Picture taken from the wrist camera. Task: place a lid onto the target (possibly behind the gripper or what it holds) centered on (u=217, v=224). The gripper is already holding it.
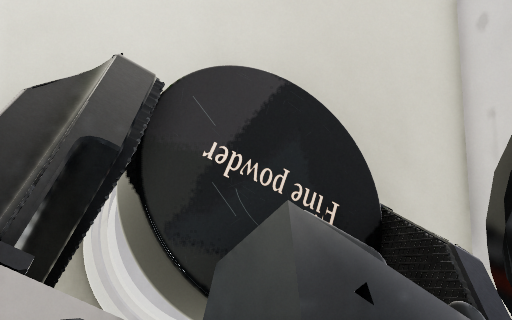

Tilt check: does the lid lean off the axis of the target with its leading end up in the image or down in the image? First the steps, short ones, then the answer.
Leading end at [243, 206]
10 mm back along its center line: [269, 186]
If it were straight, that would be at [262, 191]
The difference has a component of 6.1 px up in the image
At about 5.12 px/mm, that's 6.1 / 5.12 = 1.2 mm
Its back end leans asin(1.2 / 10) = 7° that way, so its leading end points down in the image
Final answer: down
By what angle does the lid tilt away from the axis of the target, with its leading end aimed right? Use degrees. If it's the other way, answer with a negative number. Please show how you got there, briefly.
Leading end at [243, 206]
10 mm back along its center line: [269, 186]
If it were straight, that would be at [262, 191]
The difference has a component of 6.6 px right
At about 5.01 px/mm, that's 6.6 / 5.01 = 1.3 mm
Its back end leans asin(1.3 / 10) = 7° that way, so its leading end points left
Final answer: -7
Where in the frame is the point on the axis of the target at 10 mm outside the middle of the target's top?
[232, 212]
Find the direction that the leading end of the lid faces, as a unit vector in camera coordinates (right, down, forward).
[-0.50, 0.43, 0.75]
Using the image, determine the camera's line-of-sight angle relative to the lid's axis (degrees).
37°
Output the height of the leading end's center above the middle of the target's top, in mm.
16.0 mm
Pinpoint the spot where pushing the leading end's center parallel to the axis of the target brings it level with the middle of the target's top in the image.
[217, 226]
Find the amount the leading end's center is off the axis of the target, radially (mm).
0.4 mm
